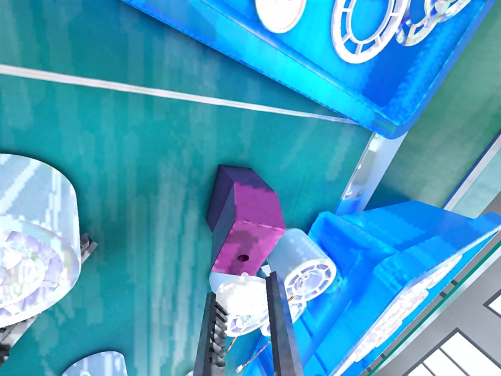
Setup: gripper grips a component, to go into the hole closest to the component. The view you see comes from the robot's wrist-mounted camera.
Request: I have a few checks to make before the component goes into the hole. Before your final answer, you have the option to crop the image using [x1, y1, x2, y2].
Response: [210, 230, 310, 330]
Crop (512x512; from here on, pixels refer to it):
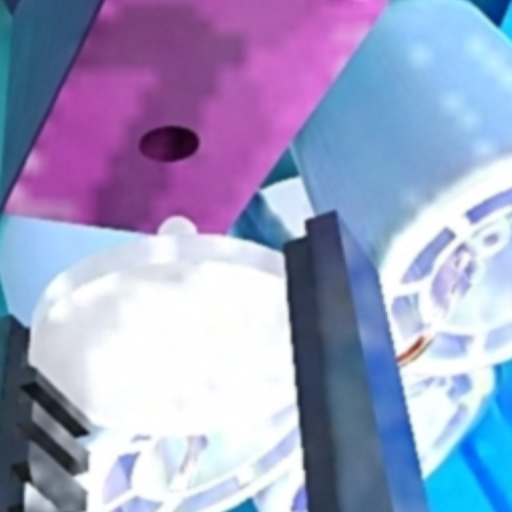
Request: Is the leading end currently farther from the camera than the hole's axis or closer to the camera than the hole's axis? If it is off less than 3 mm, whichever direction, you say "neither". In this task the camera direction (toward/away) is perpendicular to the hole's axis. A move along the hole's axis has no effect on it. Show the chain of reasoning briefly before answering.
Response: Leading end at (177, 225), hole at (169, 144)
Gap along the axis ≈ 9.7 mm
Pushed straight in, it lands at (173, 153)
Its miss has a component of 9.1 px farther from the camera
Scale that way ≈ 4.71 px/mm
Offset = 9.1 / 4.71 = 1.9 mm
Answer: neither
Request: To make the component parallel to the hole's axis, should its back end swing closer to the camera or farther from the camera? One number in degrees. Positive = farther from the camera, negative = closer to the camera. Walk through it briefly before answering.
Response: If it were straight, the component would be seen about 59° from end-on
It's seen about 54° from end-on
Its back end leans 59 - 54 = 5° closer to the camera, so its leading end points farther from the camera
Answer: +5
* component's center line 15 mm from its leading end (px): (181, 344)
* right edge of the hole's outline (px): (200, 142)
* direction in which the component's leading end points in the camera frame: [-0.05, -0.54, 0.84]
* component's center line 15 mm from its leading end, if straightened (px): (184, 352)
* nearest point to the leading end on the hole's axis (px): (173, 216)
